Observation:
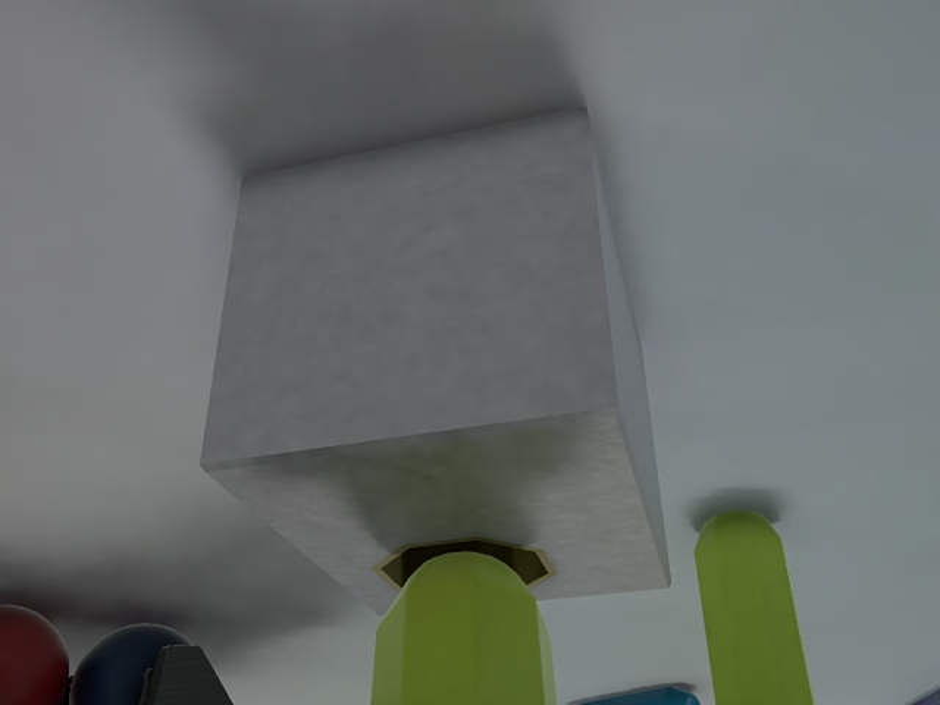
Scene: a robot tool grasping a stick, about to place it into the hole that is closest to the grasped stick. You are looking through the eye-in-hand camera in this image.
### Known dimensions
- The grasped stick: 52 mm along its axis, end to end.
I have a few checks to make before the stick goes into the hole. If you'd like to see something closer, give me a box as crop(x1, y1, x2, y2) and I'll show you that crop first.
crop(270, 345, 630, 705)
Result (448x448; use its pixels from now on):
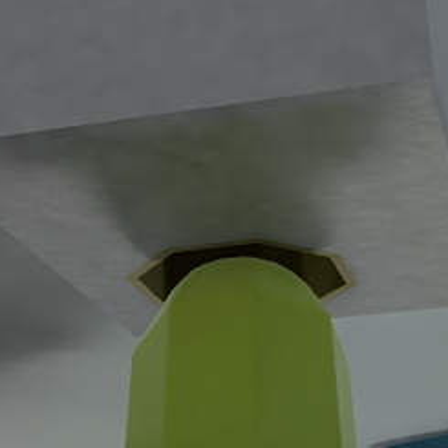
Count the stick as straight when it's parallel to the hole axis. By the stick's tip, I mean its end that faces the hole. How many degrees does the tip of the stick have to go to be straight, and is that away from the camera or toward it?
22.1°, toward the camera
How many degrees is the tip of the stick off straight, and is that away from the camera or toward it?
22.1°, away from the camera
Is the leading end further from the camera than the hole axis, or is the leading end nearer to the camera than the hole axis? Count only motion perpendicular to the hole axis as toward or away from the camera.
nearer
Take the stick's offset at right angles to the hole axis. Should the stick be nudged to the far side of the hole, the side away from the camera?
Yes
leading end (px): [240, 300]
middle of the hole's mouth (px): [242, 281]
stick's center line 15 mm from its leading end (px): [242, 437]
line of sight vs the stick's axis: 49.7°
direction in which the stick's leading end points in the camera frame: [-0.01, -0.59, 0.81]
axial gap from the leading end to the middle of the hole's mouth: 4.2 mm
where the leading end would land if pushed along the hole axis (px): [240, 258]
